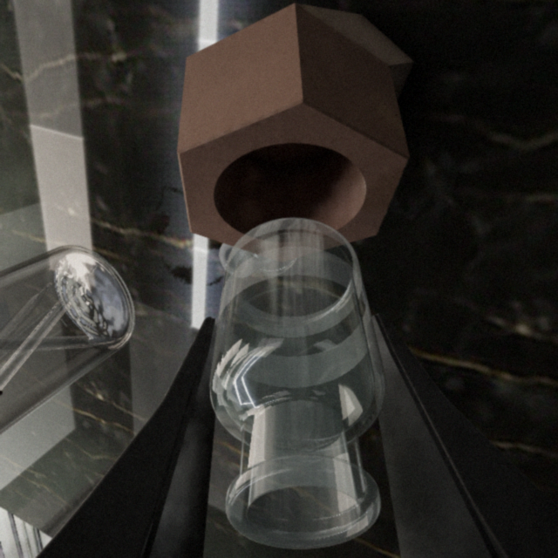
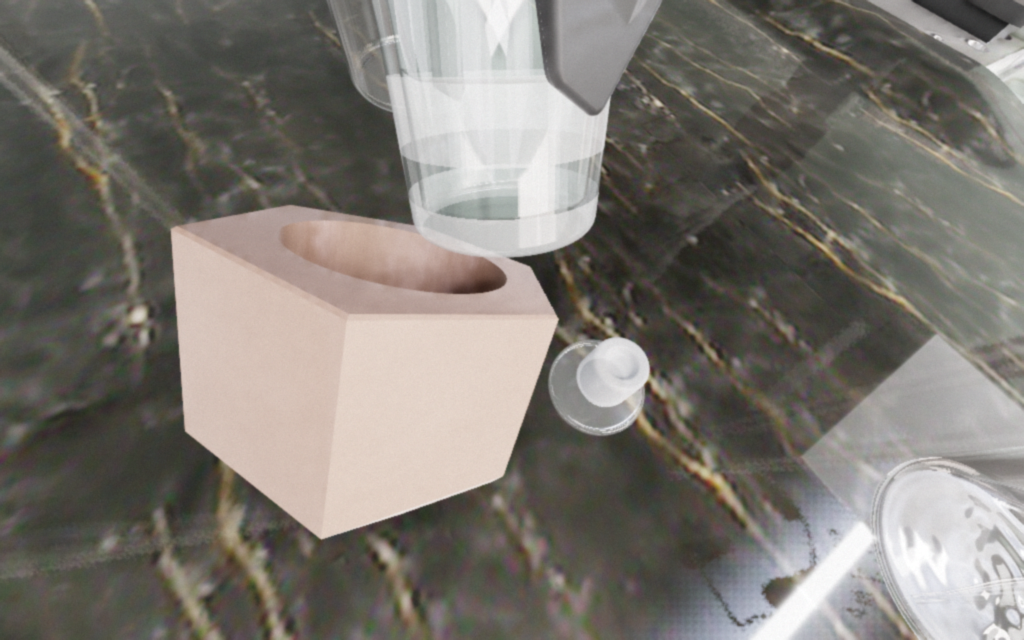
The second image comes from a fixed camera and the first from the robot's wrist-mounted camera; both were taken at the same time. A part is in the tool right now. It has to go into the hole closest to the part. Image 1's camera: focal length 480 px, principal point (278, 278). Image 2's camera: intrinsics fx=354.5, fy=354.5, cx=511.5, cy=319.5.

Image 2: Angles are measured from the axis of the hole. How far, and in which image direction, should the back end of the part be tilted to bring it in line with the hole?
18° to the right

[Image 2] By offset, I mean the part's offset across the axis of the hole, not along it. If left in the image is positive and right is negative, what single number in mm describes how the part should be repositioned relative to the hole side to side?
+20.6 mm

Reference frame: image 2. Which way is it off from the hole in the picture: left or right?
Right

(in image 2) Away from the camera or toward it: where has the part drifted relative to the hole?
Away from it

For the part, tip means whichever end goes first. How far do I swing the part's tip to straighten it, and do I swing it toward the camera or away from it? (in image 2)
14°, toward the camera

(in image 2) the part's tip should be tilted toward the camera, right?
yes

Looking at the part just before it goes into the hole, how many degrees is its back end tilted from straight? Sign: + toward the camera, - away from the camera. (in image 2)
+14°
